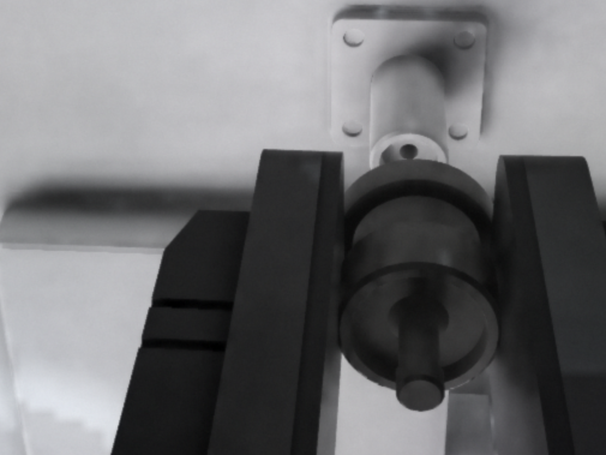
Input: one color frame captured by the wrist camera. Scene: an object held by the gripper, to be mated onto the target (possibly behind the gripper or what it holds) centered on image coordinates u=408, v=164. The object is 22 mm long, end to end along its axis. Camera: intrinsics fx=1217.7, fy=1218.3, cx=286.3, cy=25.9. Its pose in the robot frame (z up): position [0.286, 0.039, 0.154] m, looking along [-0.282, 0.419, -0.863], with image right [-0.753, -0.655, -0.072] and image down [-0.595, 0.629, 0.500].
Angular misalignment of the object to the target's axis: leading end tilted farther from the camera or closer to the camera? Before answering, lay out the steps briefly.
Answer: Leading end at (415, 224)
20 mm back along its center line: (419, 376)
If it were straight, that would be at (420, 388)
The difference has a component of 12.0 px closer to the camera
At about 9.3 px/mm, that's 12.0 / 9.3 = 1.3 mm
Its back end leans asin(1.3 / 20) = 4° that way, so its leading end points farther from the camera
So: Farther
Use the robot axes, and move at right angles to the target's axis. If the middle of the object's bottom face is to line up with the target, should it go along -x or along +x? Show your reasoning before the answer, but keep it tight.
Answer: Move right ≈ -0.5 mm, along [-0.70, -0.71, 0.00]
Move farther from the camera ≈ 4.3 mm, along [-0.71, 0.70, 0.00]
x: -0.5 × -0.7 + 4.3 × -0.71 = -2.7 mm
So: -x
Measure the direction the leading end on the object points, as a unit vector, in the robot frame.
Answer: [-0.05, 0.04, -1.00]
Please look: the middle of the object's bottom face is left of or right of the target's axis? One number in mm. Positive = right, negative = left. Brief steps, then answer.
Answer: Leading end at (415, 224), target at (408, 164)
Gap along the axis ≈ 15.0 mm
Pushed straight on, it lands at (412, 130)
Its miss has a component of 4.8 px right
Scale that way ≈ 9.7 px/mm
Offset = 4.8 / 9.7 = 0.5 mm
So: 0.5
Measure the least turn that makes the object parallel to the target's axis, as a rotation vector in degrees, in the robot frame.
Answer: [-3, -3, 0]
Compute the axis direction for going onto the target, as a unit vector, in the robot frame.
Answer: [0.00, 0.00, -1.00]
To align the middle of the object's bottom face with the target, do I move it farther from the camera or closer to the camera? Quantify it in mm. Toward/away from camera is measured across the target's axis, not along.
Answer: 4.3 mm farther
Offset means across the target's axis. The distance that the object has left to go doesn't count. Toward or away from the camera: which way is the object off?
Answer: Toward the camera
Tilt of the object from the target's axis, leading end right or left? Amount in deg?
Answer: 0 degrees
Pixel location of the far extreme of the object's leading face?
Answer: (417, 288)
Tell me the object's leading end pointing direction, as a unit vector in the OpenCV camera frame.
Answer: [0.08, -0.44, 0.89]
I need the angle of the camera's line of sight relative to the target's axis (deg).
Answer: 36
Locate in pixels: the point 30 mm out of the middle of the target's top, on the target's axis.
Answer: (414, 379)
